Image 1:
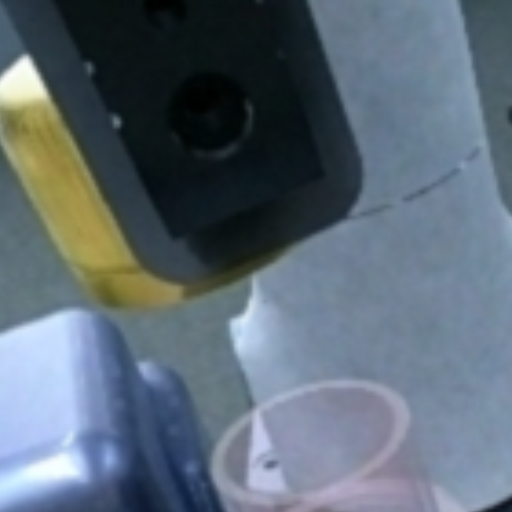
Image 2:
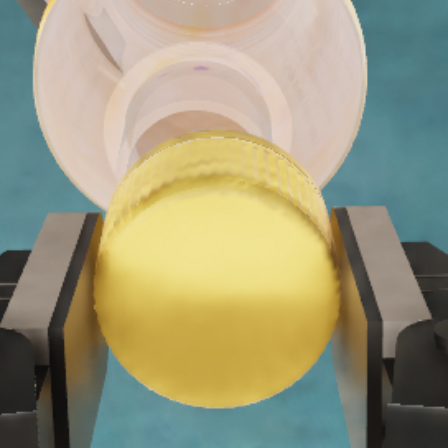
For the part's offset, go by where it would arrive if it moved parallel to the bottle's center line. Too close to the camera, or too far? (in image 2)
Too close.

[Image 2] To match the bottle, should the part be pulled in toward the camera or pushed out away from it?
Pushed out

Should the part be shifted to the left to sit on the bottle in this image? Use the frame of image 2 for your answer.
Yes

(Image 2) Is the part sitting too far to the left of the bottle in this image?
No

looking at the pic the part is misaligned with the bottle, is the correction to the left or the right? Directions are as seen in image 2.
to the left

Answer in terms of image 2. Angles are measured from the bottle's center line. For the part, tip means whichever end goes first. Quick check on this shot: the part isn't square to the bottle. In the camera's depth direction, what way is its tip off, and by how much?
Away from the camera, 4°

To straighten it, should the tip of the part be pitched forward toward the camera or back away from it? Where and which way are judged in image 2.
The tip should be pitched forward toward the camera.
